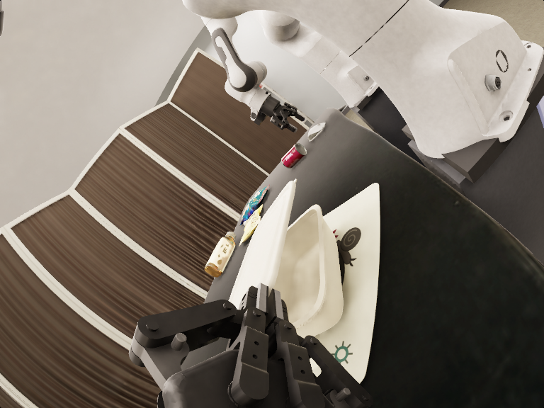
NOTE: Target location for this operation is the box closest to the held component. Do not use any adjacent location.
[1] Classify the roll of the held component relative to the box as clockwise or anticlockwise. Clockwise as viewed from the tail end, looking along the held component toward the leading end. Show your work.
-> Across its leading end, its midline runs from x=239, y=329 to x=276, y=204
Matched to the box, that would run from x=245, y=325 to x=272, y=211
So it's rolled about 8° clockwise
So: clockwise
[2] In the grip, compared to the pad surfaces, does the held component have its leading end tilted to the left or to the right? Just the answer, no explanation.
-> right
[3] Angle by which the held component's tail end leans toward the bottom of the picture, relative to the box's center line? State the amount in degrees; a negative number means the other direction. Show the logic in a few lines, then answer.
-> Leading end at x=262, y=254
10 mm back along its center line: x=254, y=250
If it were straight, that would be at x=255, y=249
The difference has a component of 1.0 px toward the bottom of the picture
At about 0.88 px/mm, that's 1.0 / 0.88 = 1.1 mm
Its tail end leans asin(1.1 / 10) = 6° that way, so its leading end points toward the top of the picture
So: +6
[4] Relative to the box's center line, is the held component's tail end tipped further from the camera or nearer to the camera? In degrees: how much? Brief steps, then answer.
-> If it were straight, the held component would be seen about 73° from end-on
It's seen about 78° from end-on
Its tail end leans 78 - 73 = 5° further from the camera, so its leading end points nearer to the camera
So: 5° further
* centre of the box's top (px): x=286, y=267
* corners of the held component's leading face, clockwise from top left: x=300, y=173, x=271, y=309, x=220, y=340, x=258, y=229
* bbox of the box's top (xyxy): [247, 204, 325, 344]
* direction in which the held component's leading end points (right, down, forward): [0.86, 0.48, 0.15]
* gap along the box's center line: 34.5 mm
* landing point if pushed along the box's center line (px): x=285, y=269
